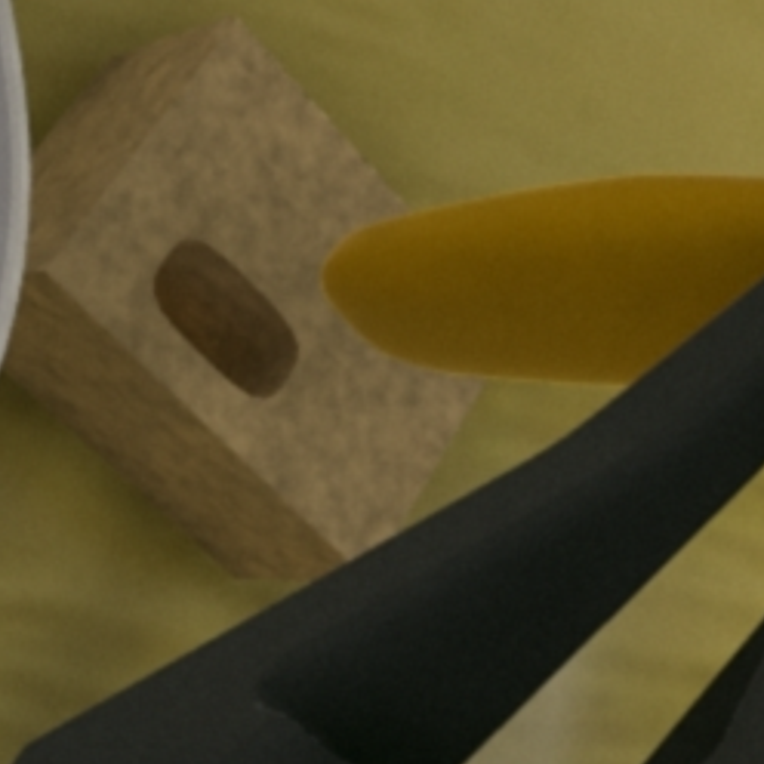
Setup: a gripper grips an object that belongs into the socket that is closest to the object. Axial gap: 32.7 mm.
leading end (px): [351, 301]
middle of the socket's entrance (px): [227, 319]
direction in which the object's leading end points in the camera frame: [-0.67, 0.03, 0.74]
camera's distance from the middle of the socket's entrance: 23.7 cm
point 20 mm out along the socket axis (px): [327, 305]
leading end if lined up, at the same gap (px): [397, 295]
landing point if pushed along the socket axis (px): [183, 326]
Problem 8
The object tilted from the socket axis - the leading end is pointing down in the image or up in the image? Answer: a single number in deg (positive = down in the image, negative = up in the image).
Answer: -2.9
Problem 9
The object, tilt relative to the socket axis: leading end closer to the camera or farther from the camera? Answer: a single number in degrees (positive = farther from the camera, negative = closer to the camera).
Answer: 0.8
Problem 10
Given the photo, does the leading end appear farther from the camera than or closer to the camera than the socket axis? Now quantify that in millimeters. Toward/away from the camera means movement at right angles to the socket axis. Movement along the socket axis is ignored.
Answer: closer, 6.5 mm
